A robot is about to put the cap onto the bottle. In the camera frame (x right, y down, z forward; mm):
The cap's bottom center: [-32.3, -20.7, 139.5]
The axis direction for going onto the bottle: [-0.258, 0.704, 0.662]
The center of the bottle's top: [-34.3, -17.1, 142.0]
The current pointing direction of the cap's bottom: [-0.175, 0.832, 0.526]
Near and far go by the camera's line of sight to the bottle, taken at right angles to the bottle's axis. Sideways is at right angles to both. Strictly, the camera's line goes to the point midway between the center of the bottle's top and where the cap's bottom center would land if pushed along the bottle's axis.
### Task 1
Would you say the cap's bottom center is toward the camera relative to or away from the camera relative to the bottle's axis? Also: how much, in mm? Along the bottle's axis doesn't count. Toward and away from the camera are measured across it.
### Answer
away, 1 mm

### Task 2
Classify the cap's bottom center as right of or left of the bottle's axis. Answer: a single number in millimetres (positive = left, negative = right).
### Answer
-1

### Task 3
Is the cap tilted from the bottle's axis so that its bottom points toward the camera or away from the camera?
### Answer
toward

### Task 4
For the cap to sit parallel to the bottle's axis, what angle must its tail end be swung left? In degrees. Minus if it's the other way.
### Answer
-4
